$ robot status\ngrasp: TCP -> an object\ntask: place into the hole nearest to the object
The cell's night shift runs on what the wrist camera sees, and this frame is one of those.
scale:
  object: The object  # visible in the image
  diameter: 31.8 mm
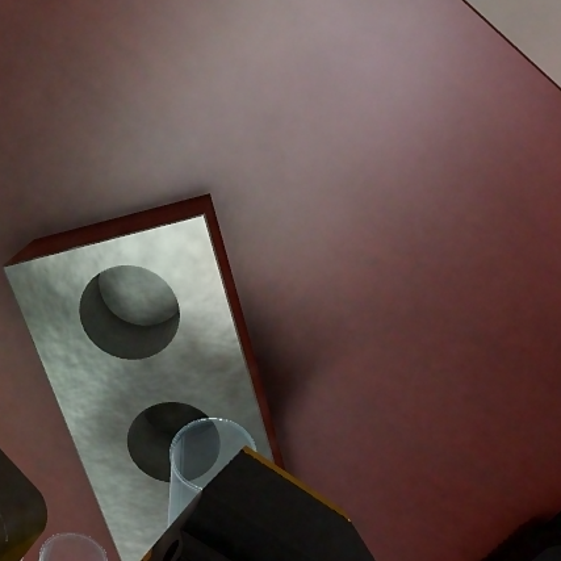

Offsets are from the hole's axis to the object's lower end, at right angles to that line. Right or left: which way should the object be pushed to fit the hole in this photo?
It should be pushed to the left.
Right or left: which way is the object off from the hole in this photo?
It's off to the right.
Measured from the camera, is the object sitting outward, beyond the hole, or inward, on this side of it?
Outward
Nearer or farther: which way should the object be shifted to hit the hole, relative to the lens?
Nearer
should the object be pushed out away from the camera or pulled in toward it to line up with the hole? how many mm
pulled in toward the camera, 1.1 mm
